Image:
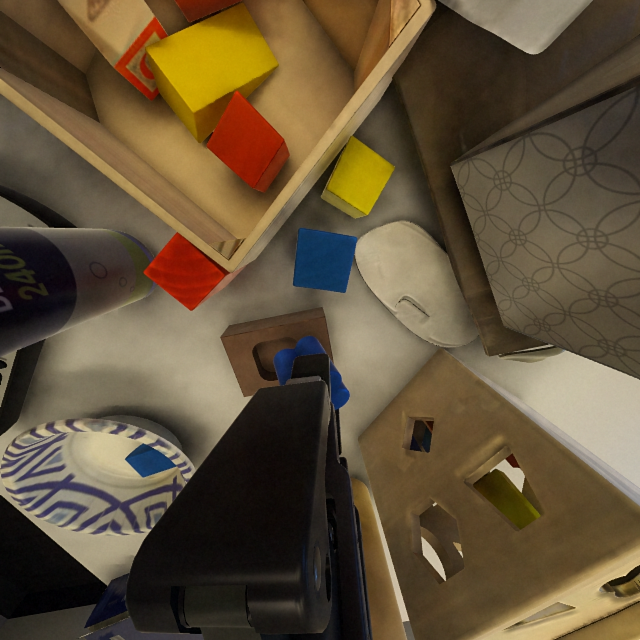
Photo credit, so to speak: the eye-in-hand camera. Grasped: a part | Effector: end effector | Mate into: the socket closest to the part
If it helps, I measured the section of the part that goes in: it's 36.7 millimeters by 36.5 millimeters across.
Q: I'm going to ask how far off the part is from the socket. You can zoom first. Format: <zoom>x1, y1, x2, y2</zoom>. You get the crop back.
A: <zoom>240, 290, 400, 450</zoom>
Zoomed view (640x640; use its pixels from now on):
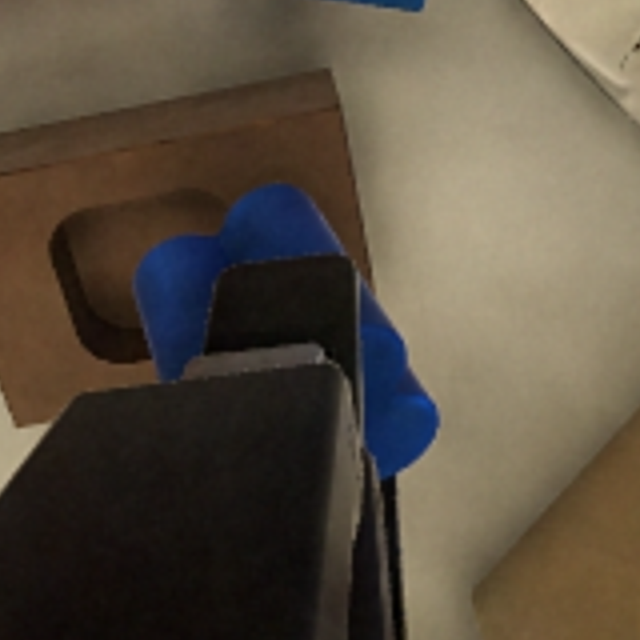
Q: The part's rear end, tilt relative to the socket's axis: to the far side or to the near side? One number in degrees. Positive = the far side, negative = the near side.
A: 4
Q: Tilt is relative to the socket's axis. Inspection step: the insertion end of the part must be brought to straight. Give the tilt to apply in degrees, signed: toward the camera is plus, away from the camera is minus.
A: -4°
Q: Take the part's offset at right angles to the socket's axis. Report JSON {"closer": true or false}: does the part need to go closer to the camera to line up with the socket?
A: {"closer": false}
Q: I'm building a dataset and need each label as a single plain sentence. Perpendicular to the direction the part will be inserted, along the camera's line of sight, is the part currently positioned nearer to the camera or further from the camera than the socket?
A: It is positioned nearer to the camera.
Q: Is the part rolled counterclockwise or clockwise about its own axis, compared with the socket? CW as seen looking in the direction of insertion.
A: Counterclockwise
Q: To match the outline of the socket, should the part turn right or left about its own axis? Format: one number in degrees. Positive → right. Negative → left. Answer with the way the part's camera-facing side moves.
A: 13
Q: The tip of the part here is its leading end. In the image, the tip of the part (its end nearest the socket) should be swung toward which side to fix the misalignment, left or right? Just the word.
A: right
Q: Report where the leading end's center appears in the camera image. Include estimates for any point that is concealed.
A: (245, 282)
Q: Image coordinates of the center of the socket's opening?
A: (155, 280)
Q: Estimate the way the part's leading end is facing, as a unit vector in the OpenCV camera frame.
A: [-0.37, -0.43, 0.82]
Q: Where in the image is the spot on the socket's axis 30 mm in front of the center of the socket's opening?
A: (140, 376)
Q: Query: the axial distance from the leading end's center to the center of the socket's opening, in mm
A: 11.2 mm
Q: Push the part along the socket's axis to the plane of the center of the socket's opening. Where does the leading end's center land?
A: (244, 252)
